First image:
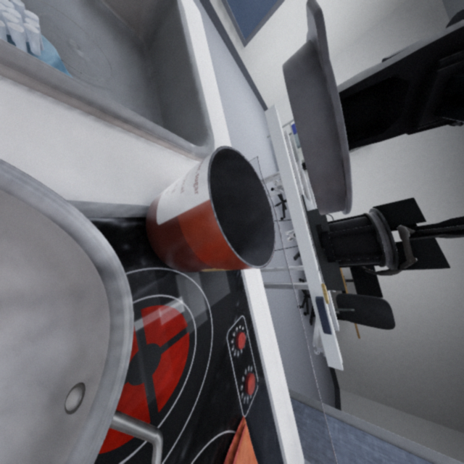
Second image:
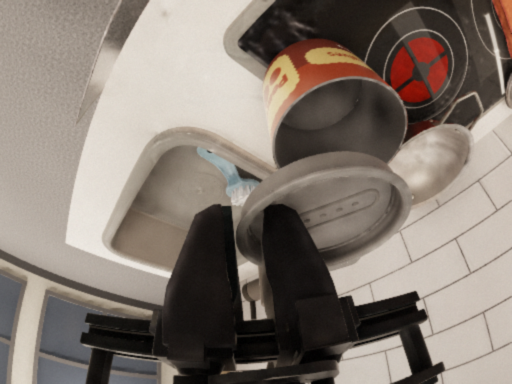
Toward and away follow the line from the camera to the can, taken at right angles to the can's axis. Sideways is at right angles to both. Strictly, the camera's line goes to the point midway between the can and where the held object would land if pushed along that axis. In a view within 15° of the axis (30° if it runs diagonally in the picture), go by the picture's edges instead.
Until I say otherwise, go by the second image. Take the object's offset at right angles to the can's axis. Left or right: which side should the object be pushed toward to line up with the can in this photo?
right
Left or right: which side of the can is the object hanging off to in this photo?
left
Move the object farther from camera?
No
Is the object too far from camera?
Yes
